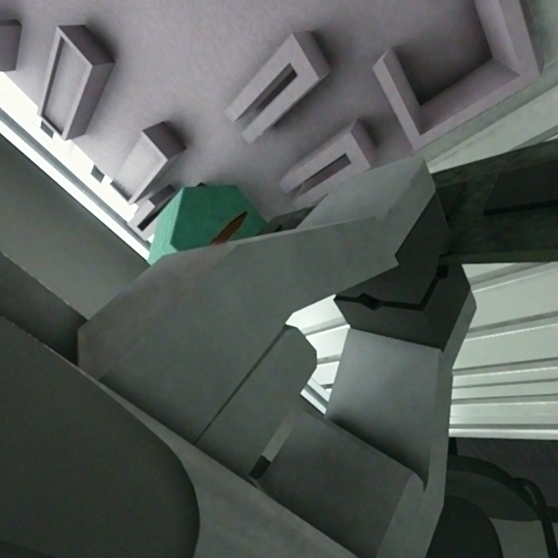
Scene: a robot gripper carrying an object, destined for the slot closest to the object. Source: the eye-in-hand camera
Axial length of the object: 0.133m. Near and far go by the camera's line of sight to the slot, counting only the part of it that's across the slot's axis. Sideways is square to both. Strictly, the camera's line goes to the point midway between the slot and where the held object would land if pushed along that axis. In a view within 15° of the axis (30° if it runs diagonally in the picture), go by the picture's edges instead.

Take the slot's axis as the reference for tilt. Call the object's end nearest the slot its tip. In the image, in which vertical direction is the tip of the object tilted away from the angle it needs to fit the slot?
Up
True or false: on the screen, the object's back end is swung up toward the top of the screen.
False
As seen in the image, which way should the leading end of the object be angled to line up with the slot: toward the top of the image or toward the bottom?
bottom
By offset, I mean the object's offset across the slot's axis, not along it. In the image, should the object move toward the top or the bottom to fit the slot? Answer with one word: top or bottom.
top
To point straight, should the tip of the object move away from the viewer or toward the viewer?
toward
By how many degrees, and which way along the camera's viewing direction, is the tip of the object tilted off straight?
4° away from the camera
